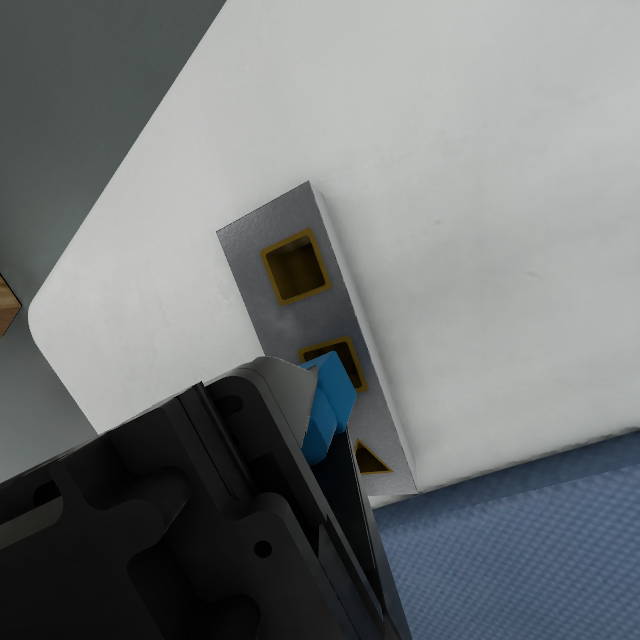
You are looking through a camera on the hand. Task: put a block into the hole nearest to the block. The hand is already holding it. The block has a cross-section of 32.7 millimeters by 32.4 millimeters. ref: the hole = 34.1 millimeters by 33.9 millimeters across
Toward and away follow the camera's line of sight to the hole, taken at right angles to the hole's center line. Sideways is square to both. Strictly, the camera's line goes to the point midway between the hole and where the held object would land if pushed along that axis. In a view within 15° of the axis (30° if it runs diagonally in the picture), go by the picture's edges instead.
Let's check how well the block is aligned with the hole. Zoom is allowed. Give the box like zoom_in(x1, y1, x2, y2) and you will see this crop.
zoom_in(280, 320, 390, 430)
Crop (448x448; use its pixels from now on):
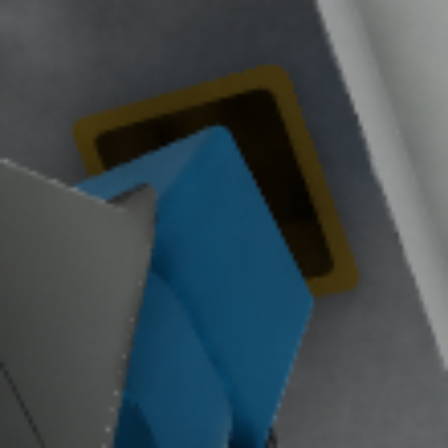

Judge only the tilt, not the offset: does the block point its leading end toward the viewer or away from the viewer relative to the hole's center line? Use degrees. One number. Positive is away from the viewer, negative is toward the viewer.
1
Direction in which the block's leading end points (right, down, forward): [0.29, -0.19, 0.94]

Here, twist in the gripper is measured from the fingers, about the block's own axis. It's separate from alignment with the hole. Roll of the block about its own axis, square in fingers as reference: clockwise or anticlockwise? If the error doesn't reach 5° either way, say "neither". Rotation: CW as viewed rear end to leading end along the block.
neither

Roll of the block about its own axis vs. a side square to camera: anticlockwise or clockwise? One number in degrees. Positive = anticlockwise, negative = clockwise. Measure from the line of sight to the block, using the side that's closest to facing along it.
-32
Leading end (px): (182, 248)
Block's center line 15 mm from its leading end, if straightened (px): (154, 294)
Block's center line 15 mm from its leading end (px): (154, 292)

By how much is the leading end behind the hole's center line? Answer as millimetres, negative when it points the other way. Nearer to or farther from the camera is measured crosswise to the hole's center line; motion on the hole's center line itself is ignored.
2.5

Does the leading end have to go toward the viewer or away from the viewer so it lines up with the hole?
Toward
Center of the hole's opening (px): (211, 202)

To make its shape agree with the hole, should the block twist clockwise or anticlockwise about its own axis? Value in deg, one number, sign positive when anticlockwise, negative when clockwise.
-7

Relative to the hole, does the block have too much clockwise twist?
No.
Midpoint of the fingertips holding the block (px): (170, 333)
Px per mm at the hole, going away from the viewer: 5.2
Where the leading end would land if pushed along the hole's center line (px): (204, 213)
